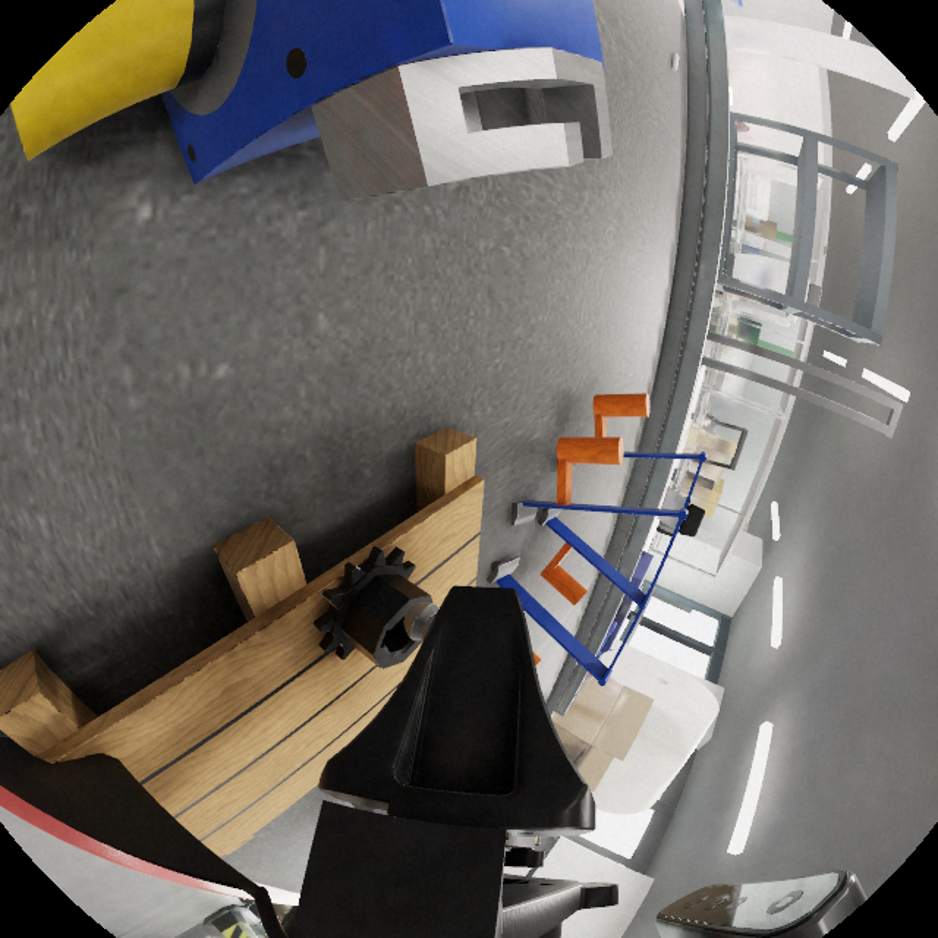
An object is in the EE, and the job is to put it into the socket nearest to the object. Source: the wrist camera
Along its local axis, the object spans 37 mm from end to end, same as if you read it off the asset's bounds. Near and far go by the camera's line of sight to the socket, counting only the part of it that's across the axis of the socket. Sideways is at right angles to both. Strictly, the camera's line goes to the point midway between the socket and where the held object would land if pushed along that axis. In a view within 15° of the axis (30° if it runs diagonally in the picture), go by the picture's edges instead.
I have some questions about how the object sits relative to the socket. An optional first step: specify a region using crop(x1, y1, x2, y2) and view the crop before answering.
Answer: crop(290, 510, 460, 680)
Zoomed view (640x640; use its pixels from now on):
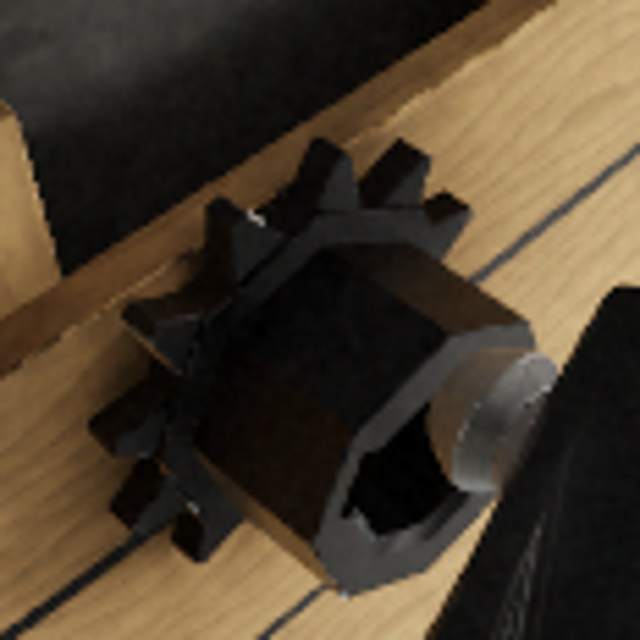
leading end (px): (462, 395)
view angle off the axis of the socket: 63.6°
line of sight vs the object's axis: 62.8°
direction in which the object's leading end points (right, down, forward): [-0.81, -0.32, 0.50]
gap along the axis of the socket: 6.3 mm
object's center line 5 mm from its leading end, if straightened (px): (499, 420)
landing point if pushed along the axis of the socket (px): (418, 363)
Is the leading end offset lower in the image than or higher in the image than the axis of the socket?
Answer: higher
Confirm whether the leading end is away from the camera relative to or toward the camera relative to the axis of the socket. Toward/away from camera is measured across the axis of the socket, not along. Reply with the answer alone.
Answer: toward
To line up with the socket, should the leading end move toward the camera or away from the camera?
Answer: away
